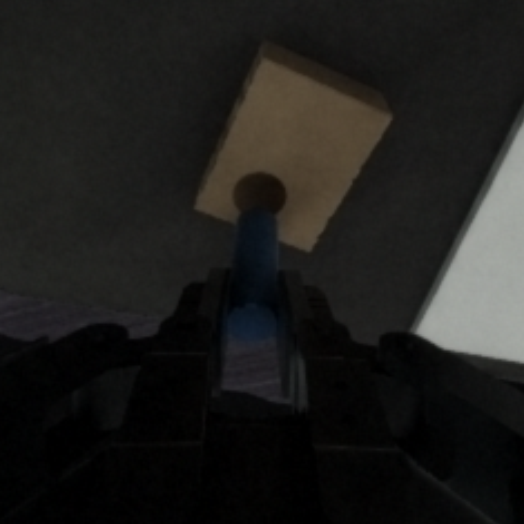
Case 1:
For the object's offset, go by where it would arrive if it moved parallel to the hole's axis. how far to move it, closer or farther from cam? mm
closer, 12.2 mm

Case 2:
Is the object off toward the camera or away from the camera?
away from the camera
